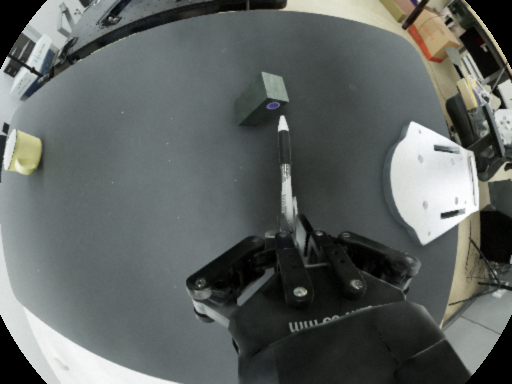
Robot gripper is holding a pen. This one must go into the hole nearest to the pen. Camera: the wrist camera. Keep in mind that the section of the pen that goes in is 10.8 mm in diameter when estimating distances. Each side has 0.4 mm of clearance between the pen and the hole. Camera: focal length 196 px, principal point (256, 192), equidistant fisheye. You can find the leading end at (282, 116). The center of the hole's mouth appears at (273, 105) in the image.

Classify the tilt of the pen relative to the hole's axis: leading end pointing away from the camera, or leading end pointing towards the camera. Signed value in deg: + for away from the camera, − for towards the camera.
+8
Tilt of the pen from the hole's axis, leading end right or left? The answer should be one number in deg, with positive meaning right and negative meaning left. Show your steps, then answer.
Leading end at (282, 116)
50 mm back along its center line: (285, 161)
If it were straight, that would be at (292, 162)
The difference has a component of 7.0 px left
At about 1.04 px/mm, that's 7.0 / 1.04 = 6.7 mm
Its tail end leans asin(6.7 / 50) = 8° that way, so its leading end points right
=> +8
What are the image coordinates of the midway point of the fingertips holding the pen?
(289, 223)
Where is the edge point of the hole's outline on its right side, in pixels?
(278, 104)
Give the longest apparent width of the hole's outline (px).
11 px
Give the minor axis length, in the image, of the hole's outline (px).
5 px
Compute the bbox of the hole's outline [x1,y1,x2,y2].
[267, 103, 278, 108]
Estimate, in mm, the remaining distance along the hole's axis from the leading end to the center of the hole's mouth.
14.4 mm
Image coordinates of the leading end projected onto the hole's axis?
(276, 117)
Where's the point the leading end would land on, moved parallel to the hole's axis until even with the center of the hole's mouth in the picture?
(279, 104)
